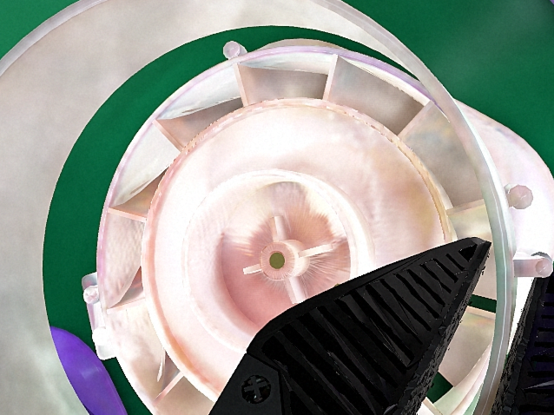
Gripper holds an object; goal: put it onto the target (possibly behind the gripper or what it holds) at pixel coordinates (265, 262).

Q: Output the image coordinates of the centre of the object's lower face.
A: [258, 262]
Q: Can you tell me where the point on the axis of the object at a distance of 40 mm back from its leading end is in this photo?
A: [199, 273]
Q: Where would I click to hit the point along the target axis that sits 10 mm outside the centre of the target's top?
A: [251, 264]
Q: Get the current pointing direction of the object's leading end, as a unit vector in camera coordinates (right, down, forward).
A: [0.21, 0.08, 0.97]
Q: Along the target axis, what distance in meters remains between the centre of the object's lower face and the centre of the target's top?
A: 0.0070 m
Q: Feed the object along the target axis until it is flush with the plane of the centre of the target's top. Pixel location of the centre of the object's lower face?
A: [267, 260]
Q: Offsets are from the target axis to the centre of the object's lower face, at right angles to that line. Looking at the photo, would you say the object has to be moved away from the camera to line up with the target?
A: Yes
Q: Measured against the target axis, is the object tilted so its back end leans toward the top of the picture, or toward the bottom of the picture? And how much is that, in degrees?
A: down, 1°
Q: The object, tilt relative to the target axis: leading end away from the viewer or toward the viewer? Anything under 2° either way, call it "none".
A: away
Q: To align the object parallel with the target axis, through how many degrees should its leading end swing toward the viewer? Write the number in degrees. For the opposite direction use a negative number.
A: +3
